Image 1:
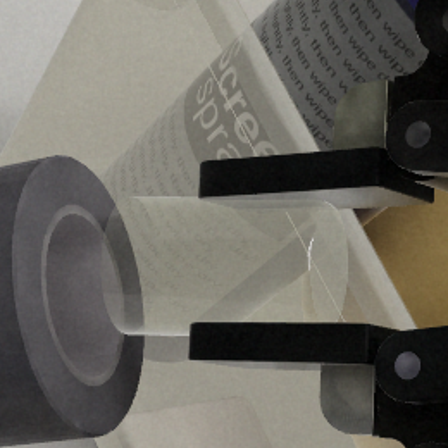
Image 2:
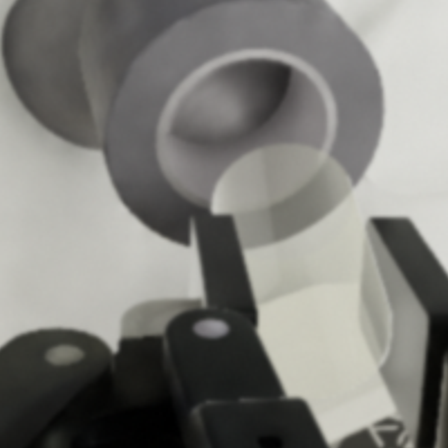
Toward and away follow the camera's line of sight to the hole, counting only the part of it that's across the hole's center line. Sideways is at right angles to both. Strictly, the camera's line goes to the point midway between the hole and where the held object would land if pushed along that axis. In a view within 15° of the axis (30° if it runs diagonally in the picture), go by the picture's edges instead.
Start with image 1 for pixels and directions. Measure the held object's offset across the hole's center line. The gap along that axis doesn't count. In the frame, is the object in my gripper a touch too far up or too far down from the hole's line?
up

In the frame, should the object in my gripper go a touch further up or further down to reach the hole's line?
down

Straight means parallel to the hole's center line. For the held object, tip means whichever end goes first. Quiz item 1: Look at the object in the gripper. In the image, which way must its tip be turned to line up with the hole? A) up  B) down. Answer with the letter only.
B

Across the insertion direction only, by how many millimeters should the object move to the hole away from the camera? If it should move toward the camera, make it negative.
-14.6 mm
